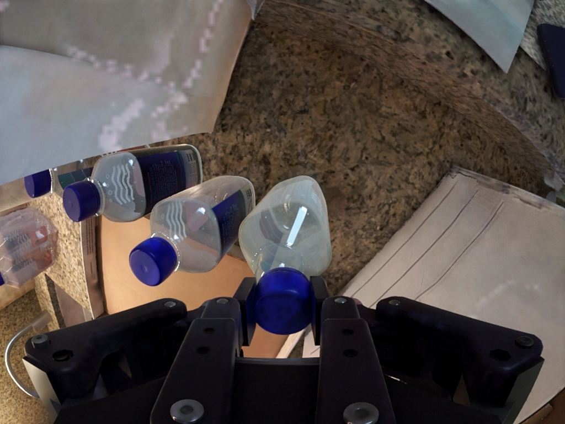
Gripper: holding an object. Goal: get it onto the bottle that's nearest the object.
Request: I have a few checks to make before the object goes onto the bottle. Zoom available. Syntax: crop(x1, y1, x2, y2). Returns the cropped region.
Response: crop(220, 240, 340, 360)
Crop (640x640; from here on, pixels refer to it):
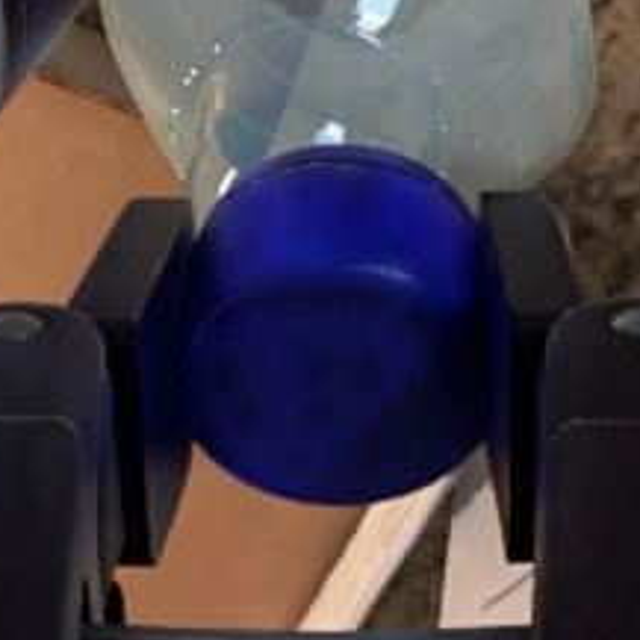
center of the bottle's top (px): (279, 234)
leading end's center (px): (340, 261)
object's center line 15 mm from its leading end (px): (338, 355)
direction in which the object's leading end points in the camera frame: [0.02, -0.30, 0.95]
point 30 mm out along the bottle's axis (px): (218, 421)
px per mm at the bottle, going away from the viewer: 7.8
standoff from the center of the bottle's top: 5.1 mm
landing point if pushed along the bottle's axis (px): (347, 233)
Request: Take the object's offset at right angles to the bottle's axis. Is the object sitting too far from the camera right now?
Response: No
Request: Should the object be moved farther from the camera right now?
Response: Yes
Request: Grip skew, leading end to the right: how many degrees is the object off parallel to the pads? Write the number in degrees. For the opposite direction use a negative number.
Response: 0
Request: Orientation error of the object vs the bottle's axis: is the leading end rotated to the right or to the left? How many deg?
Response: 7° left
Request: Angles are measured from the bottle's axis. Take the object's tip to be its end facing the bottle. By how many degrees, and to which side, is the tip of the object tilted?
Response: 7° to the left
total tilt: 7°
